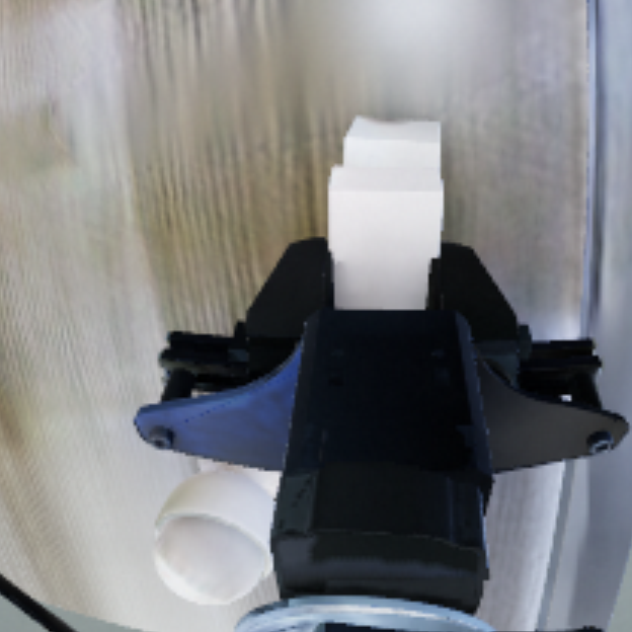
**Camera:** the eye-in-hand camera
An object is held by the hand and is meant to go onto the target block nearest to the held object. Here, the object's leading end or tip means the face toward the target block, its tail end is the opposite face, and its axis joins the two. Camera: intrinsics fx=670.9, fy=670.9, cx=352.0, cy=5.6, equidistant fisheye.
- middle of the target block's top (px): (387, 230)
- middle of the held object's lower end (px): (382, 256)
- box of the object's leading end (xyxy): [332, 164, 439, 333]
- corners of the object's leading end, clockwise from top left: (332, 164), (439, 166), (426, 333), (333, 332)

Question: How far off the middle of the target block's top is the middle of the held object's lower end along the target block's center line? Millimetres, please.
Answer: Unclear from this far: roughly 13 to 35 mm. A closer look would help.
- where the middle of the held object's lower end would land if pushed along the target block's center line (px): (387, 230)

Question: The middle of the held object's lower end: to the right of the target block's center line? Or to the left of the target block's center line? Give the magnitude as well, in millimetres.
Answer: 0.1 mm left

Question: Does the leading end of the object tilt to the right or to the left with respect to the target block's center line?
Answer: left

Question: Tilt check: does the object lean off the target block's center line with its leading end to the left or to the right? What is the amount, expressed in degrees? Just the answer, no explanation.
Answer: 6° left

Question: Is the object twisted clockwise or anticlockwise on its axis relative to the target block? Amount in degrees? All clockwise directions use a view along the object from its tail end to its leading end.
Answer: 2° anticlockwise

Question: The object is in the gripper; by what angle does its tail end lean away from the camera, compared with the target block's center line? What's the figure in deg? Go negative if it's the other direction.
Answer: 8

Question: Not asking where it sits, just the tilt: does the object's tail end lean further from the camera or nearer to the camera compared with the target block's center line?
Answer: further

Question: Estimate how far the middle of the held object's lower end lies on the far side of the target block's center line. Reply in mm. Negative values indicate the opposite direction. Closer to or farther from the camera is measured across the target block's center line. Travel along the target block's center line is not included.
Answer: 0.2

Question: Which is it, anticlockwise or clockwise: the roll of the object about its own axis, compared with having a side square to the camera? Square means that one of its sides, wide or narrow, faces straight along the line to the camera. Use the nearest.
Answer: clockwise
